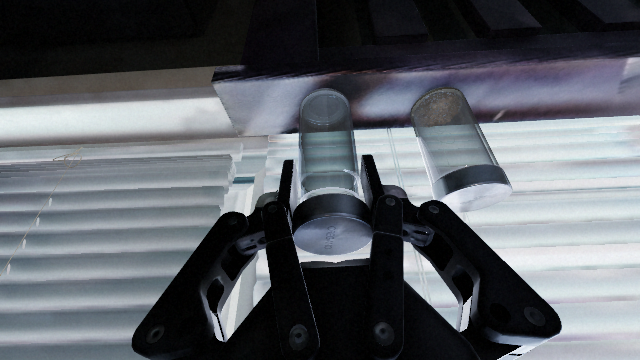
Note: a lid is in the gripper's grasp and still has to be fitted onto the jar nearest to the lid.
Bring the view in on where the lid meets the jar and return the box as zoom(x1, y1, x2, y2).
zoom(290, 120, 430, 260)
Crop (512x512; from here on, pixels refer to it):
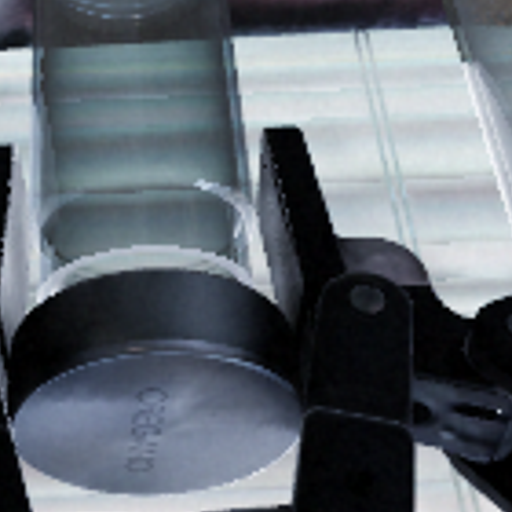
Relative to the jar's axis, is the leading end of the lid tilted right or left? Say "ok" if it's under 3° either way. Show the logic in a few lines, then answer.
Leading end at (151, 355)
10 mm back along its center line: (155, 411)
If it were straight, that would be at (155, 417)
The difference has a component of 0.3 px right
At about 6.66 px/mm, that's 0.3 / 6.66 = 0.0 mm
Its back end leans asin(0.0 / 10) = 0° that way
So: ok
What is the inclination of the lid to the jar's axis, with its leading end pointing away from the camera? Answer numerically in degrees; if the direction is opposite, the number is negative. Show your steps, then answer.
If it were straight, the lid would be seen about 68° from end-on
It's seen about 57° from end-on
Its back end leans 68 - 57 = 11° toward the camera, so its leading end points away from the camera
So: 11
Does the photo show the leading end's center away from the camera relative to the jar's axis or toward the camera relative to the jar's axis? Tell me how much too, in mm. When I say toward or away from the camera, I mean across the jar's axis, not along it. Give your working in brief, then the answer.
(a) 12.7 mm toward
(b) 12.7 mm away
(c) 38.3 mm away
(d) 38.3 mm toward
Leading end at (151, 355), jar at (145, 298)
Gap along the axis ≈ 16.0 mm
Pushed straight on, it lands at (146, 264)
Its miss has a component of 33.2 px toward the camera
Scale that way ≈ 2.62 px/mm
Offset = 33.2 / 2.62 = 12.7 mm
So: a
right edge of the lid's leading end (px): (294, 347)
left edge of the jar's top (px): (38, 303)
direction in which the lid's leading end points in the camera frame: [-0.02, -0.74, 0.67]
